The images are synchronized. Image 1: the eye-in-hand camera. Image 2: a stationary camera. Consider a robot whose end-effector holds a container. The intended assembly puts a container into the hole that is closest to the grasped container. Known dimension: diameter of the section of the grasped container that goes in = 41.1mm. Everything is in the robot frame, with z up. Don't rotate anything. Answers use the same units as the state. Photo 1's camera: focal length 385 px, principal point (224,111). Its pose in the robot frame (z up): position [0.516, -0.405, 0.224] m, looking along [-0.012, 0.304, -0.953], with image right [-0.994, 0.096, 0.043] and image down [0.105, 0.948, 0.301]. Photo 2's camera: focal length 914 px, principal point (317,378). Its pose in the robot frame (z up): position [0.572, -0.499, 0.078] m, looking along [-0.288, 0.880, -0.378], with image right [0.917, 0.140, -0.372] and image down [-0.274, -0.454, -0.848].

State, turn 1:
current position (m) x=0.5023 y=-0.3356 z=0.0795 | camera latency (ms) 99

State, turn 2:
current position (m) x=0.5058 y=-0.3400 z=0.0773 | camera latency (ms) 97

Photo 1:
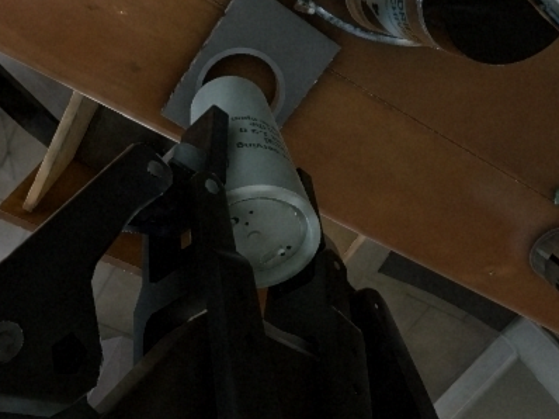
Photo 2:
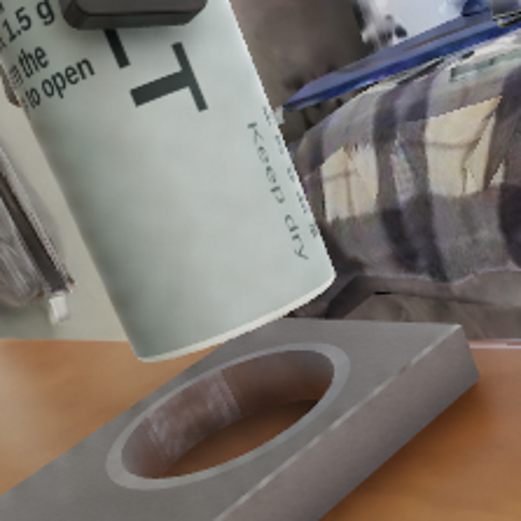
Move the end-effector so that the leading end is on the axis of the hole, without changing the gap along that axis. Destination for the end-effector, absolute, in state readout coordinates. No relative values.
x=0.4979 y=-0.3452 z=0.0773
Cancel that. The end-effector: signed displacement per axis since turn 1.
x=0.0035 y=-0.0044 z=-0.0022
